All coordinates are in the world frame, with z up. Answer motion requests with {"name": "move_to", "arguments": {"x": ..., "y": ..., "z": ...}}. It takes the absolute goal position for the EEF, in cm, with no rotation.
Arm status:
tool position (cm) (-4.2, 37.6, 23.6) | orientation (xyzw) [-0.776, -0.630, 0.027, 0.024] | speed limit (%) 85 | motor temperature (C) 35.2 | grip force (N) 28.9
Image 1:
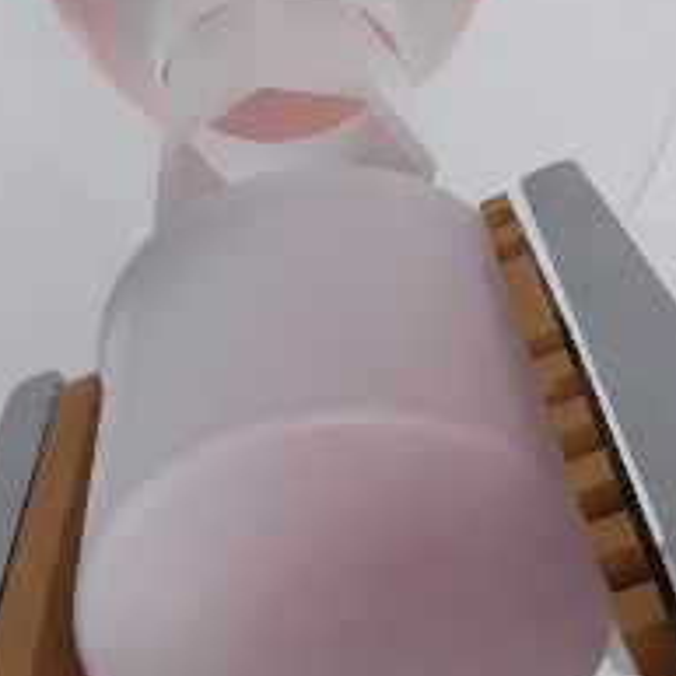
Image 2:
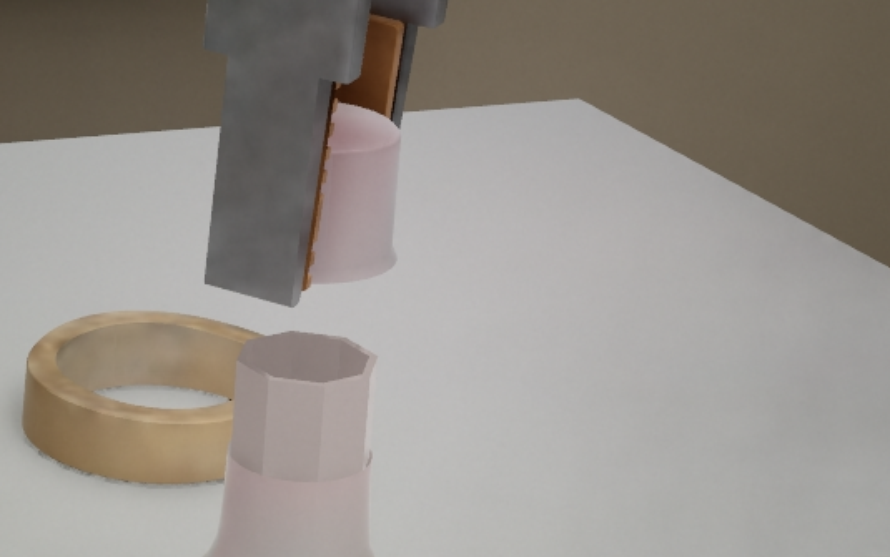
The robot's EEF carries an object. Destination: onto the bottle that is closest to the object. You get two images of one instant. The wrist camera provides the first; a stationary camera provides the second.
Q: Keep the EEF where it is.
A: {"name": "move_to", "arguments": {"x": -4.2, "y": 37.6, "z": 23.6}}
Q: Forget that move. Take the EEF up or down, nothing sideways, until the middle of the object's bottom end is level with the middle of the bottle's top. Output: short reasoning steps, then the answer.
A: Now at (-4.2, 37.6, 23.6)
Move by (0.0, 0.0, -1.9)
x: -4.2 + 0.0 = -4.2
y: 37.6 + 0.0 = 37.6
z: 23.6 - 1.9 = 21.7
=> {"name": "move_to", "arguments": {"x": -4.2, "y": 37.6, "z": 21.7}}
